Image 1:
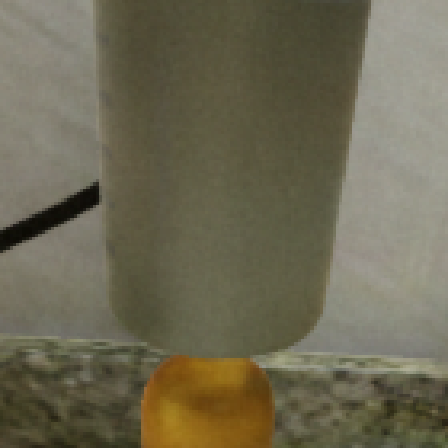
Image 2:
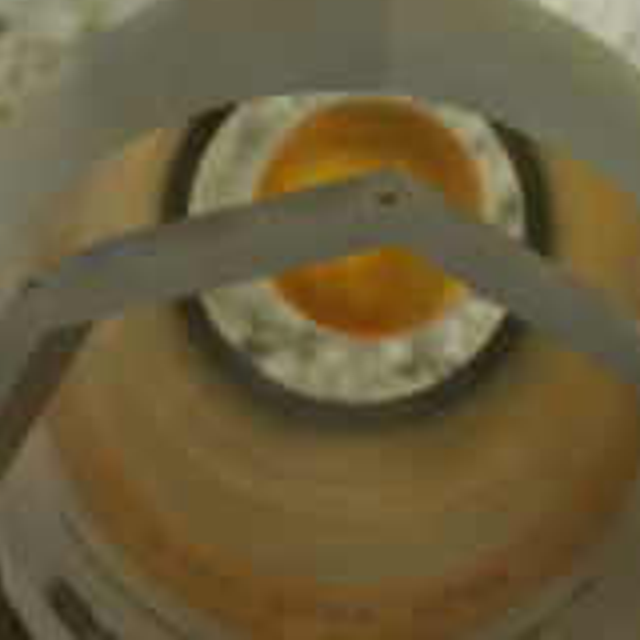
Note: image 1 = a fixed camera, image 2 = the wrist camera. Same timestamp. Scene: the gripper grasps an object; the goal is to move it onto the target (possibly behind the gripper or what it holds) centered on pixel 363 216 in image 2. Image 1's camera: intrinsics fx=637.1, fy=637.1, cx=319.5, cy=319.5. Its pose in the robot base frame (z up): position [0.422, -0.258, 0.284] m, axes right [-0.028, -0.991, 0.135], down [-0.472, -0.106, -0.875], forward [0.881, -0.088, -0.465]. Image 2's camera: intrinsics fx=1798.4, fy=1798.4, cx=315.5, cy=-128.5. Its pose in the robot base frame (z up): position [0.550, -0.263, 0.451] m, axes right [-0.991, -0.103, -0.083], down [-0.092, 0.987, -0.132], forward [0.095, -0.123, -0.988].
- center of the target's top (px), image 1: (216, 367)
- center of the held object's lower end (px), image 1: (218, 303)
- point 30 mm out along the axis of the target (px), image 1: (223, 261)
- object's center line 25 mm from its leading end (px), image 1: (223, 209)
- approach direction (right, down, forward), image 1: [-0.13, 0.88, 0.46]
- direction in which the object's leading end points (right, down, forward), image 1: [-0.13, 0.85, 0.51]
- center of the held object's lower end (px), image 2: (356, 228)
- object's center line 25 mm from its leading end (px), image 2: (355, 245)
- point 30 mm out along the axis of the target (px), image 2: (350, 229)
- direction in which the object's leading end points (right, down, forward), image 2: [0.03, 0.12, 0.99]
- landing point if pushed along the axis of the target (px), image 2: (364, 220)
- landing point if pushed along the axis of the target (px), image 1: (213, 367)

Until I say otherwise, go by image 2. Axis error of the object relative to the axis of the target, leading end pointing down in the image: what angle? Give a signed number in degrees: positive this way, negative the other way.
-1

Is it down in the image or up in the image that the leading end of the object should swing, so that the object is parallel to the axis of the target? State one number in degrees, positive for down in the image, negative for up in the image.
1

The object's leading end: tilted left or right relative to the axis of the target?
left

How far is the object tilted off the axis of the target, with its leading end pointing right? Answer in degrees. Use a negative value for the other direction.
-3

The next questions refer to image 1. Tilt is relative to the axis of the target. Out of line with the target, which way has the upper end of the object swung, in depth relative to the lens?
Toward the lens

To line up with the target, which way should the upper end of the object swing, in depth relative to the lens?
Away from the lens
